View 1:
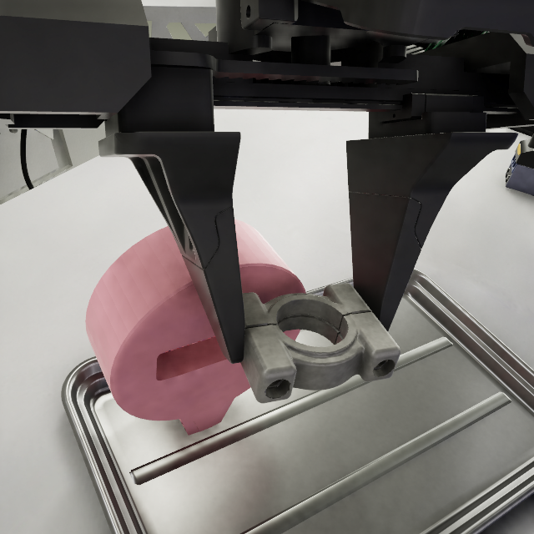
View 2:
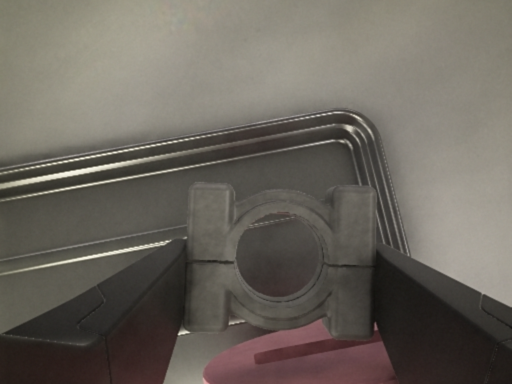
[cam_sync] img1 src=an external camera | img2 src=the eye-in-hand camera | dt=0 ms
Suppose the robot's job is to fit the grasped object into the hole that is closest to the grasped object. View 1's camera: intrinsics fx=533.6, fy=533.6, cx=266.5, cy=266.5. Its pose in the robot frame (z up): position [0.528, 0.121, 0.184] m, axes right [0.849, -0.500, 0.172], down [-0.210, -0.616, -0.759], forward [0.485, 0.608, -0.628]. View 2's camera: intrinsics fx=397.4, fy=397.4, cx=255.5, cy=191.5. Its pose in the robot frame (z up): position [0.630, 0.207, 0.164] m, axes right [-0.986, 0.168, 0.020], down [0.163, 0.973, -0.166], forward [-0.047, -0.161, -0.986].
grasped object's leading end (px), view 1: (286, 300)
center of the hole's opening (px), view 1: (217, 349)
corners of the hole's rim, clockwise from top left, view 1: (157, 354), (275, 317), (268, 344), (155, 383)
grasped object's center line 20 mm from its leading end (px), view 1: (308, 337)
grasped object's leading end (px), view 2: (277, 332)
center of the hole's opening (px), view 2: (327, 344)
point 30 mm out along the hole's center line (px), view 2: (311, 257)
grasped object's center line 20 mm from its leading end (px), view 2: (280, 256)
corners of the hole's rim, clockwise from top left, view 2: (253, 353), (390, 327), (410, 335), (255, 365)
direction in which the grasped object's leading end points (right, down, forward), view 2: [-0.04, 1.00, -0.07]
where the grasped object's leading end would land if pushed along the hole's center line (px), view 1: (268, 277)
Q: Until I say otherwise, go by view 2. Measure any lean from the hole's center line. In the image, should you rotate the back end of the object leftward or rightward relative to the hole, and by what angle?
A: Leftward, 12°
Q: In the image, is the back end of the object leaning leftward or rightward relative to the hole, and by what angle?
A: Rightward, 12°
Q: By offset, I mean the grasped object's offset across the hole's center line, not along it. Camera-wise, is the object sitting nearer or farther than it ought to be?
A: nearer
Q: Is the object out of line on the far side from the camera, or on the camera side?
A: On the camera side, 34.7 mm.
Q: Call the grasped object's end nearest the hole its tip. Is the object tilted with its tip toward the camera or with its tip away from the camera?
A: It's tilted 5° with its tip away from the camera.
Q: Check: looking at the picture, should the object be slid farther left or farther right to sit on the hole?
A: Farther right
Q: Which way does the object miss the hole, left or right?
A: left
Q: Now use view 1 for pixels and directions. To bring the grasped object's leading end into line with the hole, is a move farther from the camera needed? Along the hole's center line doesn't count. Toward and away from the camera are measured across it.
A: yes
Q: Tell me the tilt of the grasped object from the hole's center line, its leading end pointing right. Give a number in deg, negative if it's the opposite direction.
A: 7
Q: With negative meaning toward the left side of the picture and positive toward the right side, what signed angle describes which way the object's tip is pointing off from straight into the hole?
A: +7°
